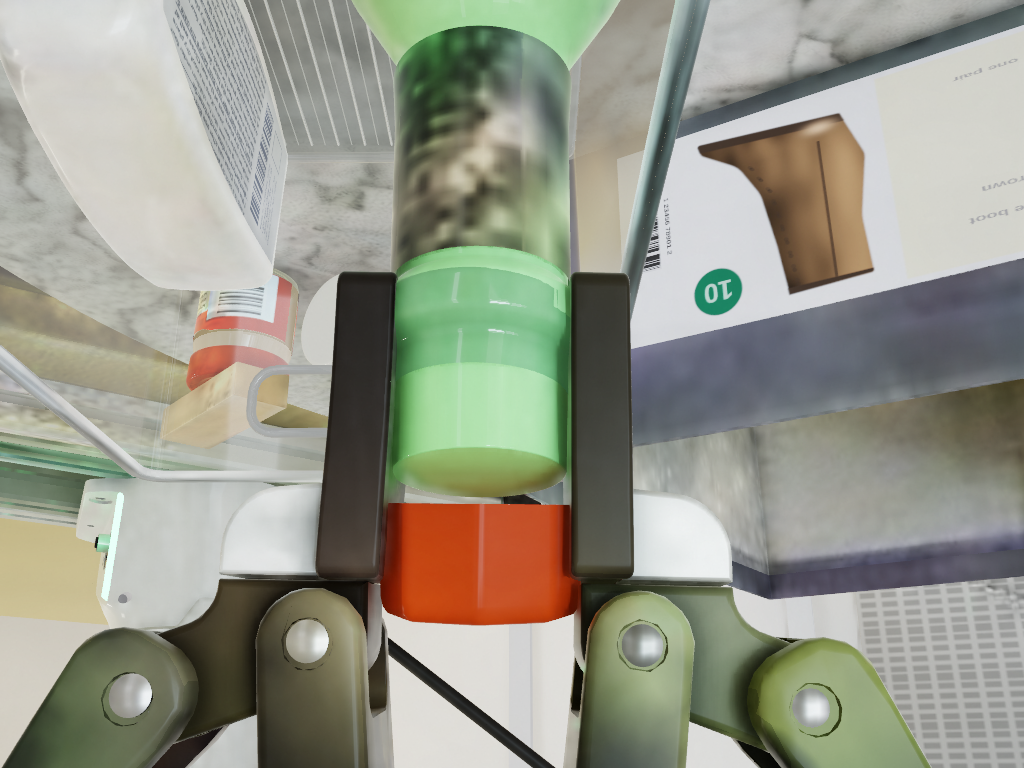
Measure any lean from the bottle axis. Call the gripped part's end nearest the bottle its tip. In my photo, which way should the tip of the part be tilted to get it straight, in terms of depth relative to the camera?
Away from the camera

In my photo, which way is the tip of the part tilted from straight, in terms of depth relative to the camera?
Toward the camera
